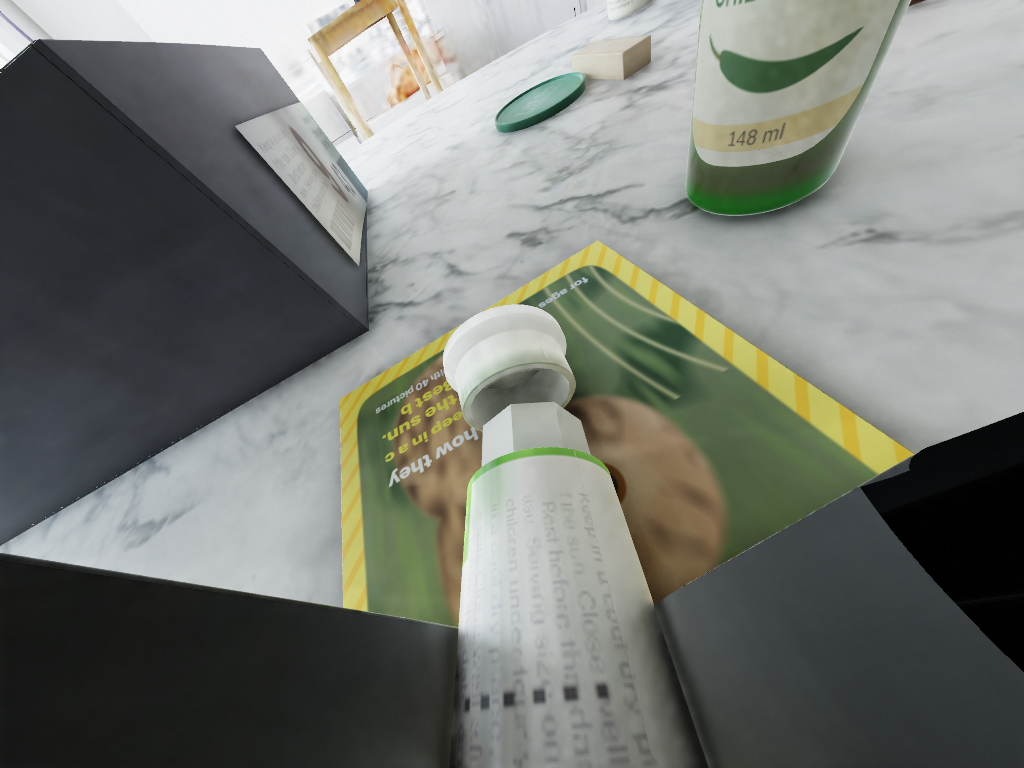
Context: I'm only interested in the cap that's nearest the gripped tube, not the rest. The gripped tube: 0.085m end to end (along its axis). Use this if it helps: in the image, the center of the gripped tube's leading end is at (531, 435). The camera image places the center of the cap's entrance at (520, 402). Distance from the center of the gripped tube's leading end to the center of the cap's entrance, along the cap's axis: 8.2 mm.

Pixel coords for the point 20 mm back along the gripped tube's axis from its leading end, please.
(542, 520)
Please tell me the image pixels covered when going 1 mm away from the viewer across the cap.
2.2
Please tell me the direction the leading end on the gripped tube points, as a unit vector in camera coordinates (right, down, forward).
[-0.05, -0.66, 0.75]
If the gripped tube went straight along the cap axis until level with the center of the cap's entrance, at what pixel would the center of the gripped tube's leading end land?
(522, 407)
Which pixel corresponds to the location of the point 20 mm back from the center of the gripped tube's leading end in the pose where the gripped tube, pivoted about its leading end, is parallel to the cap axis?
(561, 523)
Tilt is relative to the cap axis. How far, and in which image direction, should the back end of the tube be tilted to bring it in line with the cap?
9° to the right
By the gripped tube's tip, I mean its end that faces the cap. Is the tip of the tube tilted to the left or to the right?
The tip is tilted to the right.
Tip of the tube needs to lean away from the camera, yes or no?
No
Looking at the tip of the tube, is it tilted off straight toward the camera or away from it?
Away
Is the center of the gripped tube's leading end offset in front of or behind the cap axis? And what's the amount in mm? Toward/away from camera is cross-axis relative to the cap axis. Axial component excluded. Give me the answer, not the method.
2.5 mm behind
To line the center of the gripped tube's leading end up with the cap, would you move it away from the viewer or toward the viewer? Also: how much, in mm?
2.5 mm toward
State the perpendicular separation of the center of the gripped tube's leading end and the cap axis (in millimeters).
2.5
